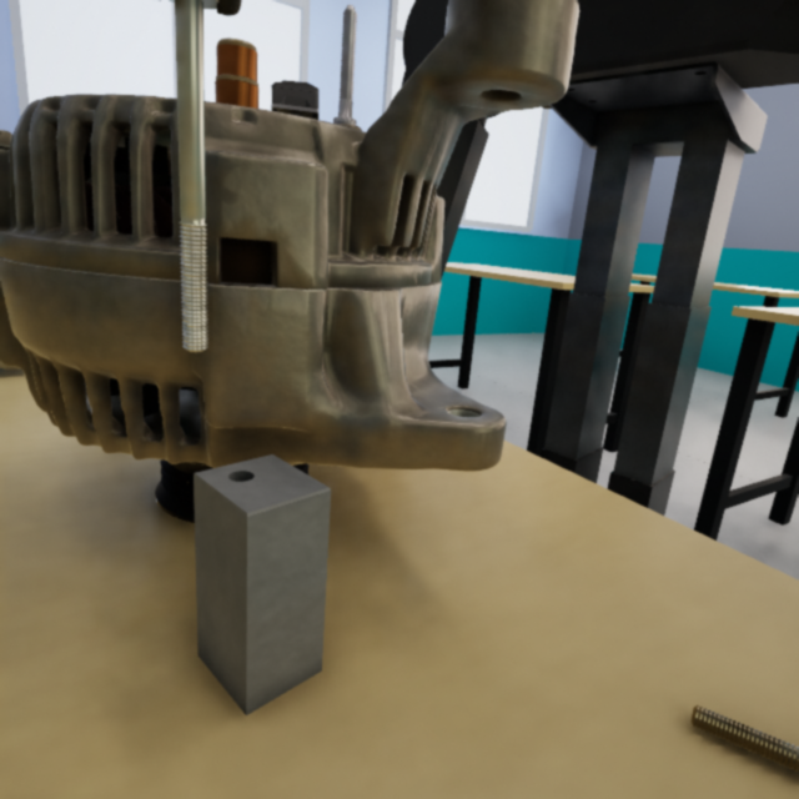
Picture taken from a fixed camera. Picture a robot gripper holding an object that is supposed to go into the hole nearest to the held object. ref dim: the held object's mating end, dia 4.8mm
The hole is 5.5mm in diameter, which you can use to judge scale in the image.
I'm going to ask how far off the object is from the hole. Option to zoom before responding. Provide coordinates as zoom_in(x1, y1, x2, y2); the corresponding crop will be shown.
zoom_in(30, 180, 430, 580)
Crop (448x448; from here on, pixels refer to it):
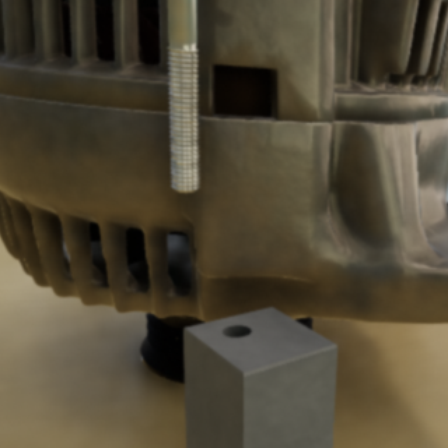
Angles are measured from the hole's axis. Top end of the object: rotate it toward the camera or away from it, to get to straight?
Away
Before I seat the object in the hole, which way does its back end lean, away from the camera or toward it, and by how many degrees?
Toward the camera, by 7 degrees.
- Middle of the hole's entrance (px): [236, 331]
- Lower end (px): [185, 189]
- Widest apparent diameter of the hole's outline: 30 px
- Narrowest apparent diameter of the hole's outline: 12 px
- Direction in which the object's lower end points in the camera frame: [-0.12, 0.92, 0.38]
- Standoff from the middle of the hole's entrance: 27.1 mm
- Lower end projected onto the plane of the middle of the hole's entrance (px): [188, 330]
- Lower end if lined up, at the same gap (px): [237, 192]
